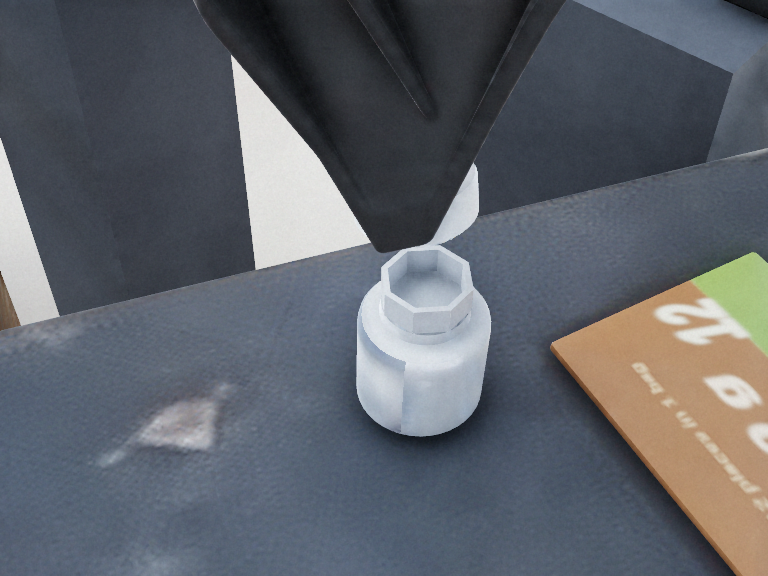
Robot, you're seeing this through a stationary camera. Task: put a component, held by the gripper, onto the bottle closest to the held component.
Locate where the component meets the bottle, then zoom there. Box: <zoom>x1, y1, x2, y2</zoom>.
<zoom>290, 130, 540, 380</zoom>
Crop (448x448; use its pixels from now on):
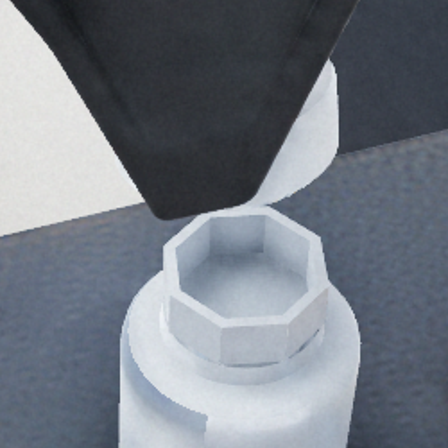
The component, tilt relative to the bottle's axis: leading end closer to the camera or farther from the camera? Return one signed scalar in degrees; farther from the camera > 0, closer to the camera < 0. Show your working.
If it were straight, the component would be seen about 46° from end-on
It's seen about 56° from end-on
Its upper end leans 56 - 46 = 10° farther from the camera, so its leading end points closer to the camera
So: -10
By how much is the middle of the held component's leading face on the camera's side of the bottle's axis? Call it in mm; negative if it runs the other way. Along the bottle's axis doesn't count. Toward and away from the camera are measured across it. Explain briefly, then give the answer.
Leading end at (227, 153), bottle at (245, 265)
Gap along the axis ≈ 19.4 mm
Pushed straight on, it lands at (221, 261)
Its miss has a component of 2.3 px farther from the camera
Scale that way ≈ 5.73 px/mm
Offset = 2.3 / 5.73 = 0.4 mm
So: -0.4
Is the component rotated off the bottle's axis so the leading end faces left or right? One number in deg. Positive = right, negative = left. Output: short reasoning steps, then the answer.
Leading end at (227, 153)
10 mm back along its center line: (220, 84)
If it were straight, that would be at (229, 92)
The difference has a component of 10.2 px left
At about 8.49 px/mm, that's 10.2 / 8.49 = 1.2 mm
Its upper end leans asin(1.2 / 10) = 7° that way, so its leading end points right
So: 7
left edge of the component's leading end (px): (116, 159)
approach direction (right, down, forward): [-0.01, 0.67, 0.75]
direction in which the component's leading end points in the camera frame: [0.10, 0.78, 0.61]
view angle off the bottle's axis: 42°
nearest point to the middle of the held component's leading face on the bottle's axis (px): (252, 157)
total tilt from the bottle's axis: 12°
